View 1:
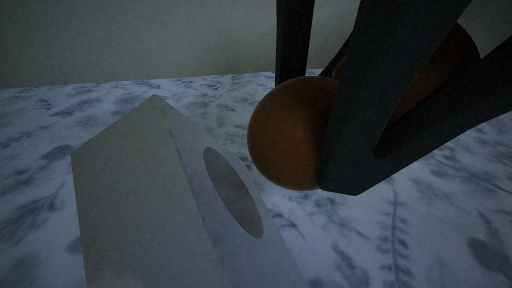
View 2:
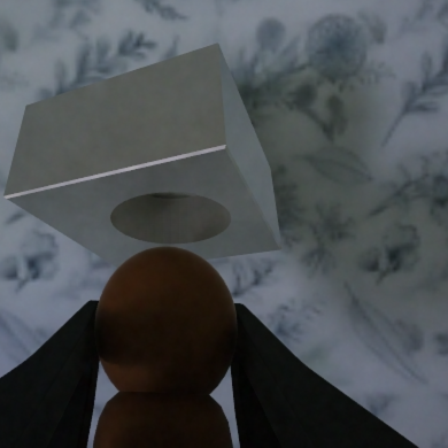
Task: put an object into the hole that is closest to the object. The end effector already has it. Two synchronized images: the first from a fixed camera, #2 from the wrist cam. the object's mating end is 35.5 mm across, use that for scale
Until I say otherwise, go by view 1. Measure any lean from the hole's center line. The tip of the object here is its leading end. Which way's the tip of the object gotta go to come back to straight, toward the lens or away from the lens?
Away

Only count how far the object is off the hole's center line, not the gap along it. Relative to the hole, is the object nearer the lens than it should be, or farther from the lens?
Nearer

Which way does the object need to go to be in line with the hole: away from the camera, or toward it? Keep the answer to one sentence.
It needs to go away from the camera.

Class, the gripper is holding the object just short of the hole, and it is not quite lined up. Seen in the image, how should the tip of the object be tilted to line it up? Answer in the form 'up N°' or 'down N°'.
down 3°

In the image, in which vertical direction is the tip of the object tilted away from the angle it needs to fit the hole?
Up

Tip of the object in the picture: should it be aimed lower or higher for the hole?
lower

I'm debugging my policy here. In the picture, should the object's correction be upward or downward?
Downward

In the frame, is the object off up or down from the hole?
up
